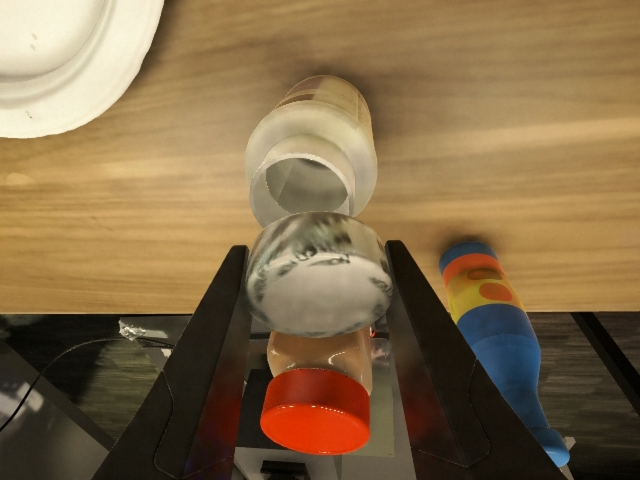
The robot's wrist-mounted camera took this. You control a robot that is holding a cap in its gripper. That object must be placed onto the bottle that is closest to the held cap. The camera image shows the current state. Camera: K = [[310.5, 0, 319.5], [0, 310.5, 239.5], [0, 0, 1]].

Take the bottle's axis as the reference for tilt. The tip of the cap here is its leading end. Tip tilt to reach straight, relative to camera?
8.5° away from the camera.
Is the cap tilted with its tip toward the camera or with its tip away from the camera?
It's tilted 8.5° with its tip toward the camera.
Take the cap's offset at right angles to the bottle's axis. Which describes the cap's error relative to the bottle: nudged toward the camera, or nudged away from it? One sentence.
It's nudged away from the camera.
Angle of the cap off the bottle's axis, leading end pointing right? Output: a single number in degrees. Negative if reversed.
-9.7
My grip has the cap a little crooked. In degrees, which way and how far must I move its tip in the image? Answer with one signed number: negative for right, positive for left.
-9.7°
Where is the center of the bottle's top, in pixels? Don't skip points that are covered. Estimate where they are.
(301, 204)
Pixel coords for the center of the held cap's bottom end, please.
(316, 257)
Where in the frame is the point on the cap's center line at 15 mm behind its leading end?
(318, 300)
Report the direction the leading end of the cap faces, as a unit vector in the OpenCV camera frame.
[-0.04, -0.72, 0.69]
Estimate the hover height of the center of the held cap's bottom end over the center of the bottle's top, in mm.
7.2 mm
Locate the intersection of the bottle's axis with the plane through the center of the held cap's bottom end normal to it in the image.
(297, 217)
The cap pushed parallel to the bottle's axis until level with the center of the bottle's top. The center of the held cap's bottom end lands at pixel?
(319, 242)
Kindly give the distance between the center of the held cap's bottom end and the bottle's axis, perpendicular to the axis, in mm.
14.4 mm
